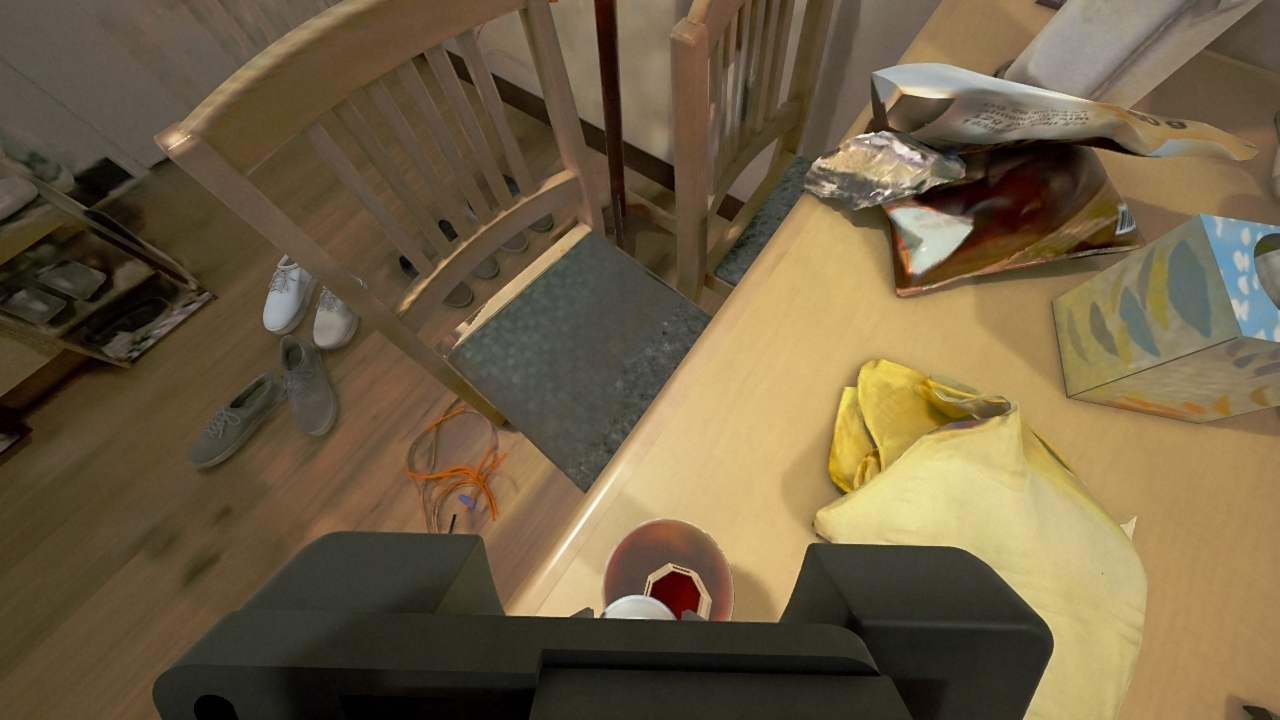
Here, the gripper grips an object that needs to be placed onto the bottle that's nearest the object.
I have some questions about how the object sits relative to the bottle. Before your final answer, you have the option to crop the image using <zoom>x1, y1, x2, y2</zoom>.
<zoom>550, 480, 790, 720</zoom>
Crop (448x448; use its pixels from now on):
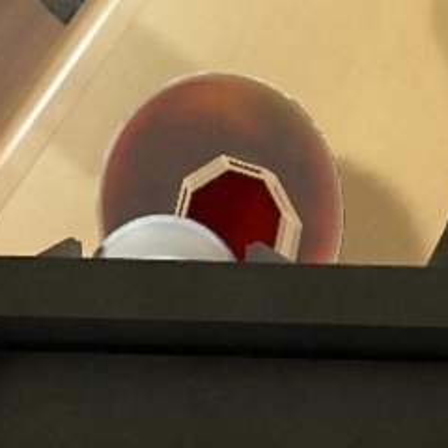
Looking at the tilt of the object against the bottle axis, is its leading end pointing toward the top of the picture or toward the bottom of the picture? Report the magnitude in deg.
8 deg up
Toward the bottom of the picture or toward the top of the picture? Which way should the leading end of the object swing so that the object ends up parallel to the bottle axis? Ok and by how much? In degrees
8 deg down
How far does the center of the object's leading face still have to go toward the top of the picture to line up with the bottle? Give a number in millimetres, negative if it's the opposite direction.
+12
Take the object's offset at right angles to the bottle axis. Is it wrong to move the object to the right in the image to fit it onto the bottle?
No
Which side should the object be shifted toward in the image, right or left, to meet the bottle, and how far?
Right, 15 mm
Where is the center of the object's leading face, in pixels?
(162, 308)
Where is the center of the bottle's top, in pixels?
(237, 232)
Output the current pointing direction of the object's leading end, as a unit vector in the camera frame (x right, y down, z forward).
[0.00, 0.25, 0.97]
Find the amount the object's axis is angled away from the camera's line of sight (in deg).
19
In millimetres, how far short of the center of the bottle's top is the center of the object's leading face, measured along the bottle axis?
Hard to tell from nearly end-on: about 0 to 12 mm. A look from the side would settle it.
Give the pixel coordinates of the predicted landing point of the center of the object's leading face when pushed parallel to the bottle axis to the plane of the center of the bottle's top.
(162, 301)
